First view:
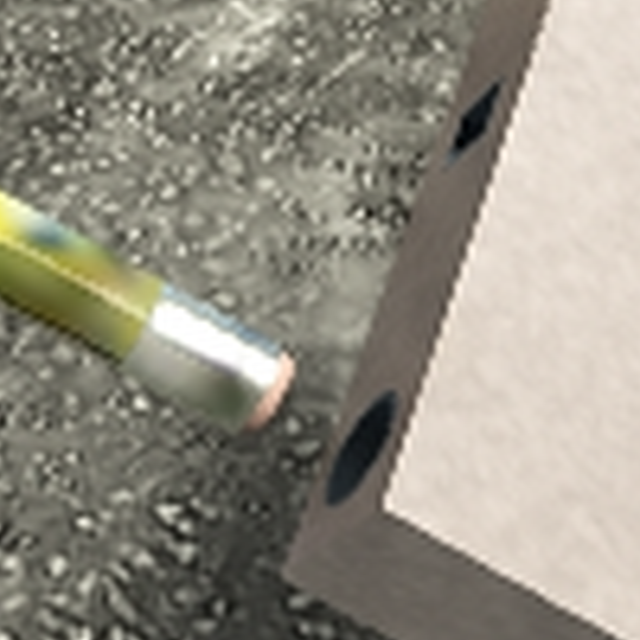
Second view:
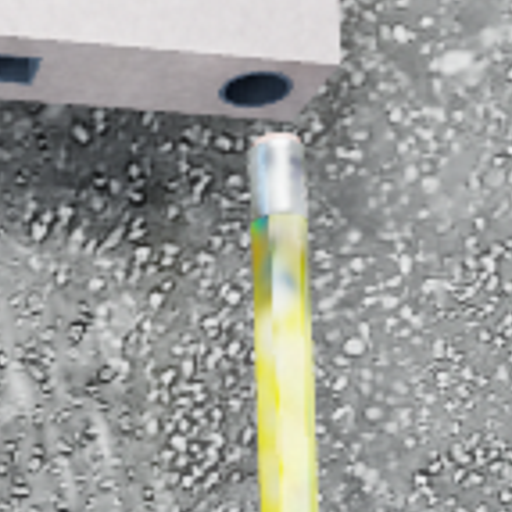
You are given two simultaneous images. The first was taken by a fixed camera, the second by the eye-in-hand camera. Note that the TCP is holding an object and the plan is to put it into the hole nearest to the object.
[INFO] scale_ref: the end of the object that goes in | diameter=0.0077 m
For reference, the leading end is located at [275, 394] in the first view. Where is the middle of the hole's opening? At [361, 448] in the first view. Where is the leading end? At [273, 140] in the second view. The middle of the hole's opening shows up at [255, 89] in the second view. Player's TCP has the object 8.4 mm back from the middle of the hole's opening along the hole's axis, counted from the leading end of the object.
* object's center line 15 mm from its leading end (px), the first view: [98, 298]
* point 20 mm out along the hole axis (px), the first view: [132, 321]
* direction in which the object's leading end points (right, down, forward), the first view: [0.88, 0.48, 0.04]
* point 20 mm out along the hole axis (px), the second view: [261, 230]
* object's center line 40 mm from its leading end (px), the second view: [283, 431]
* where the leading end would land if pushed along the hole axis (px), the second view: [271, 80]
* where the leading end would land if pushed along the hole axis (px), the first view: [373, 448]
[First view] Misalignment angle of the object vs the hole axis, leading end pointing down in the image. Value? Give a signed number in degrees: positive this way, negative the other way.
0
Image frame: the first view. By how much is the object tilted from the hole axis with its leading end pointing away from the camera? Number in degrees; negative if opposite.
-1
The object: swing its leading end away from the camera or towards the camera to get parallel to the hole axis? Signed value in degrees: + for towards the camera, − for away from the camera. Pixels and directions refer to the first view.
-1
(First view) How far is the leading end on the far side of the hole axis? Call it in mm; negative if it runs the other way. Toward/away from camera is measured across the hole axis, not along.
-3
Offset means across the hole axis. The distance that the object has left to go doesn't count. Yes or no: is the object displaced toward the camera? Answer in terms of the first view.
Yes
